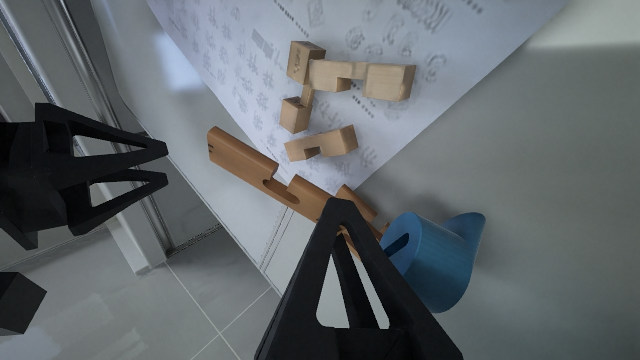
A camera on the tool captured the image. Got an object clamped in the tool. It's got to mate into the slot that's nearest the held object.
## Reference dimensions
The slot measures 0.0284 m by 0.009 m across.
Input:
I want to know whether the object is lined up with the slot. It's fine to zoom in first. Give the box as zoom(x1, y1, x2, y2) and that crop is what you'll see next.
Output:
zoom(140, 60, 410, 330)
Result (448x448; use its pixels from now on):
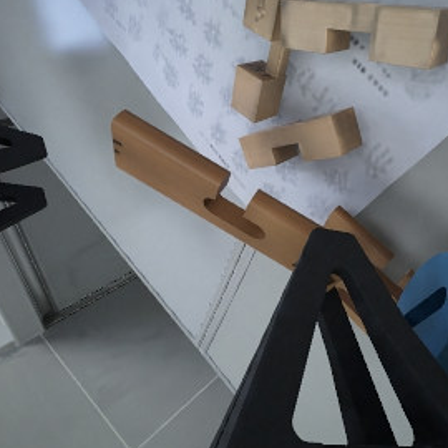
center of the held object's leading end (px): (343, 272)
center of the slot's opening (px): (421, 311)
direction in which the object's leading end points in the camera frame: [0.86, 0.51, 0.01]
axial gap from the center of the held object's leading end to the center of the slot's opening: 31.9 mm
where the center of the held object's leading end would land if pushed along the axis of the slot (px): (421, 312)
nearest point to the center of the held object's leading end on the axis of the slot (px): (343, 271)
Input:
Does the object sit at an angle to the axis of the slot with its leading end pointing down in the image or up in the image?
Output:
down
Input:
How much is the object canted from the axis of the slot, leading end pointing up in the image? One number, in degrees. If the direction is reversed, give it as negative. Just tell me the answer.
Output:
-3.7
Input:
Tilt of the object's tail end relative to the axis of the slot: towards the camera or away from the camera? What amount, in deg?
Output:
0.7° away
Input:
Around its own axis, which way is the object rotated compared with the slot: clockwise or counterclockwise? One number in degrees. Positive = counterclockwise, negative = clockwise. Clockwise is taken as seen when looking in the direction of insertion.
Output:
-8.1
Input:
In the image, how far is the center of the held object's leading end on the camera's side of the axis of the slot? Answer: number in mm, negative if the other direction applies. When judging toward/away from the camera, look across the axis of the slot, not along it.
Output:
0.2
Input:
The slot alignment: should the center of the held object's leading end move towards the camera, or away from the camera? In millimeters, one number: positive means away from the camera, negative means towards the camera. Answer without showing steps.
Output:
0.2
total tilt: 3.7°
